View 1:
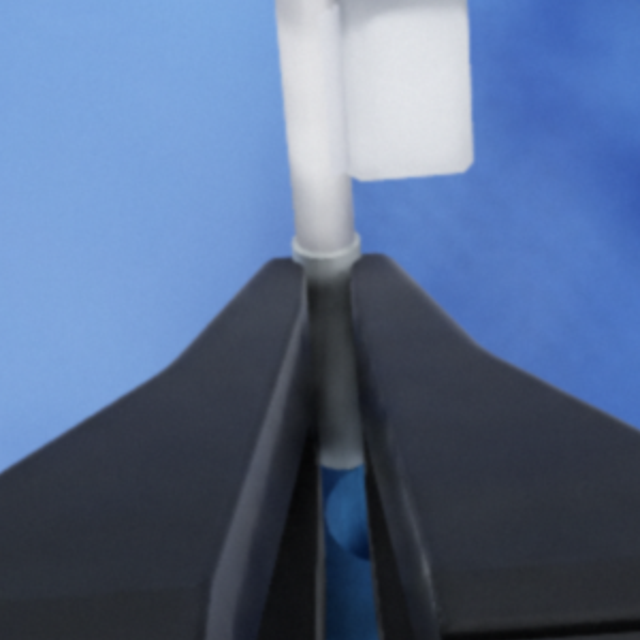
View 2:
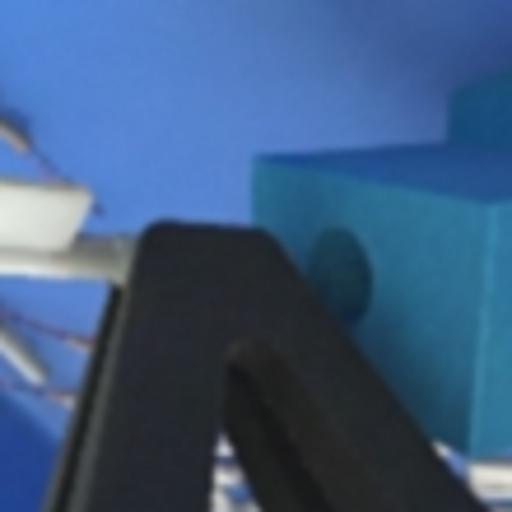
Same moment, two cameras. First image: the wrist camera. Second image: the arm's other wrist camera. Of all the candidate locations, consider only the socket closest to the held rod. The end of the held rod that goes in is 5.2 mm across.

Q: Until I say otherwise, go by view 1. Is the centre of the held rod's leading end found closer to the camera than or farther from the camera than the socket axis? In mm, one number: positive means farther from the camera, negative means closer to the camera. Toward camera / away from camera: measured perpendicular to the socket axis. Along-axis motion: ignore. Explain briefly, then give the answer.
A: View 1: leading end at (342, 452), socket at (393, 509)
View 2: leading end at (283, 271), socket at (338, 277)
Let g be the gap along the axis, d the offset away from view 1's camera, and s the offset to the right in view 1
s ≈ -3.8 mm
In view 1 it looks 4.8 mm out along the axis: 0.64 g + 0.77 d + 0.01 s = 4.8
In view 2 it looks -1.6 mm across the axis (down is positive): -0.93 d - 0.38 s = -1.6
Solving: g = 3.6 mm, d = 3.3 mm
Final answer: 3.3

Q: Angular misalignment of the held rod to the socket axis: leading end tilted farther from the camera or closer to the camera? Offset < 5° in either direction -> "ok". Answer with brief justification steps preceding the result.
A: Leading end at (342, 452)
30 mm back along its center line: (317, 124)
If it were straight, that would be at (321, 176)
The difference has a component of 59.9 px farther from the camera
At about 9.05 px/mm, that's 59.9 / 9.05 = 6.6 mm
Its tail end leans asin(6.6 / 30) = 13° that way, so its leading end points closer to the camera
Final answer: Closer
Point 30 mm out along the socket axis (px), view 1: (379, 242)
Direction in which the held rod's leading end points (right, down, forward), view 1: [0.03, 0.85, 0.53]
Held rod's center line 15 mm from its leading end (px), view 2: (157, 261)
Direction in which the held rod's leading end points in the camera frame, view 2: [0.89, 0.04, 0.45]
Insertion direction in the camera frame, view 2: [0.83, -0.16, 0.53]
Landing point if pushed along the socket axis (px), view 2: (309, 267)
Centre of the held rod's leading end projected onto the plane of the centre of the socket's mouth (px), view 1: (345, 481)
